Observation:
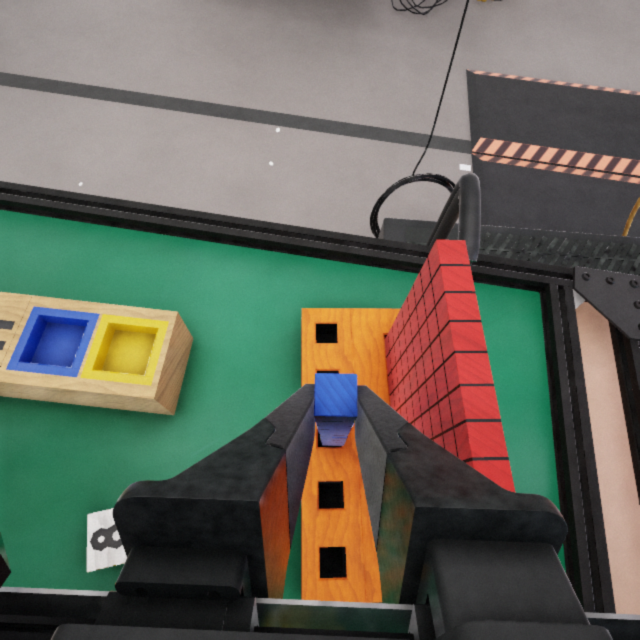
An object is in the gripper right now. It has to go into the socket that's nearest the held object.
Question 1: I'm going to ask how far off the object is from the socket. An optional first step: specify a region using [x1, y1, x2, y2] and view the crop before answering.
[290, 380, 390, 480]
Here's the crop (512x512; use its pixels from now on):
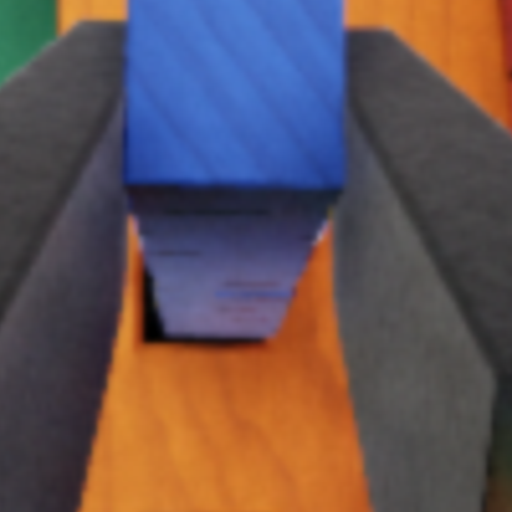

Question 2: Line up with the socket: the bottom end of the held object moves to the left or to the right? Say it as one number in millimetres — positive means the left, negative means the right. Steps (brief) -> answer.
Bottom at (221, 277), socket at (202, 279)
Gap along the axis ≈ 3.3 mm
Pushed straight in, it lands at (218, 282)
Its miss has a component of 16.4 px to the right
Scale that way ≈ 7.86 px/mm
Offset = 16.4 / 7.86 = 2.1 mm
Answer: 2.1

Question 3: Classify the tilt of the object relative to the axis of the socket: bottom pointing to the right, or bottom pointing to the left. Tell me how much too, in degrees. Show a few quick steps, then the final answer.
Bottom at (221, 277)
50 mm back along its center line: (224, 233)
If it were straight, that would be at (260, 195)
The difference has a component of 37.0 px to the left
At about 9.6 px/mm, that's 37.0 / 9.6 = 3.9 mm
Its top leans asin(3.9 / 50) = 4° that way, so its bottom points to the right
Answer: 4 degrees right

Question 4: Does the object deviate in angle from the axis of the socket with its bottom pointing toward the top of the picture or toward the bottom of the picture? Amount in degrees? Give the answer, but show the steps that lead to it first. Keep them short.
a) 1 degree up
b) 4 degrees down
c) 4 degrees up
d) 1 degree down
Bottom at (221, 277)
50 mm back along its center line: (224, 233)
If it were straight, that would be at (260, 195)
The difference has a component of 37.4 px toward the bottom of the picture
At about 9.74 px/mm, that's 37.4 / 9.74 = 3.8 mm
Its top leans asin(3.8 / 50) = 4° that way, so its bottom points toward the top of the picture
Answer: c

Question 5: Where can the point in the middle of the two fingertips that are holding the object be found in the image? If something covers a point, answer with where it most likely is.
(233, 55)

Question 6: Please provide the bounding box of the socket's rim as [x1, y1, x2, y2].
[137, 213, 269, 347]

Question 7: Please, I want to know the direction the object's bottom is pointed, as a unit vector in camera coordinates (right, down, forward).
[0.02, 0.35, 0.94]
